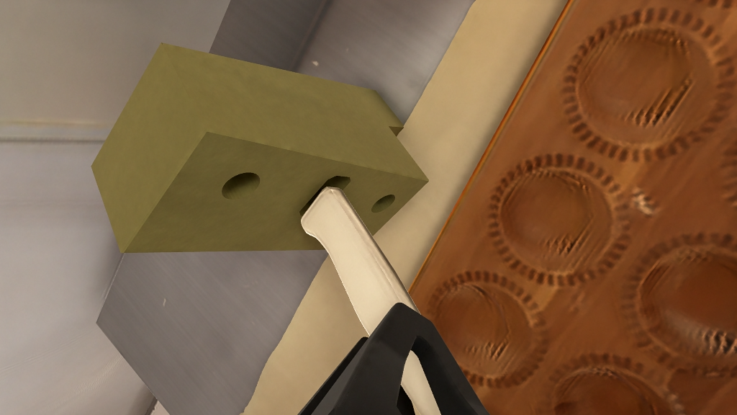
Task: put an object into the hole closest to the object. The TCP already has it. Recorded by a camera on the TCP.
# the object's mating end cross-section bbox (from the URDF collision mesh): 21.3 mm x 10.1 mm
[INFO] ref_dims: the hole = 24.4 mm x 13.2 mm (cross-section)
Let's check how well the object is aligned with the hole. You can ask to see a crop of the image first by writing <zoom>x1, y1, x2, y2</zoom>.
<zoom>200, 120, 410, 330</zoom>
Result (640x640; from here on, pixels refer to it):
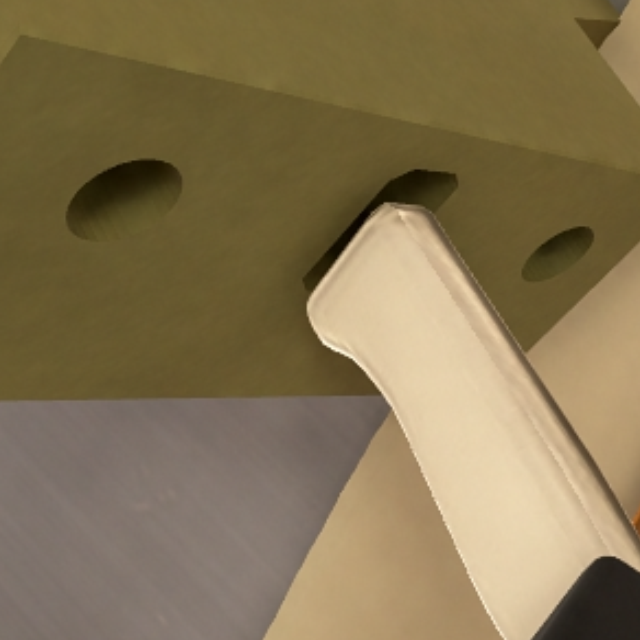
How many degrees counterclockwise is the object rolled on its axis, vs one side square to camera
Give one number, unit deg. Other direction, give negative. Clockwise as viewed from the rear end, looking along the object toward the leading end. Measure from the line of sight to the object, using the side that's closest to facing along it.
35
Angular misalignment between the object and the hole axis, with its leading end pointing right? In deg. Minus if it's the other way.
0
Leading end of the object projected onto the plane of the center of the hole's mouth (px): (354, 240)
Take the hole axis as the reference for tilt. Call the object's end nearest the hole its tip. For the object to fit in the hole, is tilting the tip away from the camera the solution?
No
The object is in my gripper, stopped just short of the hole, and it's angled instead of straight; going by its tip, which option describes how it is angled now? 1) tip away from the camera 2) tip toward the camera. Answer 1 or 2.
1
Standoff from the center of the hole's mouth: 2.0 mm
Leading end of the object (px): (362, 251)
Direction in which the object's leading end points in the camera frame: [-0.47, -0.71, 0.52]
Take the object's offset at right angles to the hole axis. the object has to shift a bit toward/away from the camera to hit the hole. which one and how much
away, 1.9 mm
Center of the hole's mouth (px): (380, 232)
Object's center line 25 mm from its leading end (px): (448, 398)
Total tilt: 6°
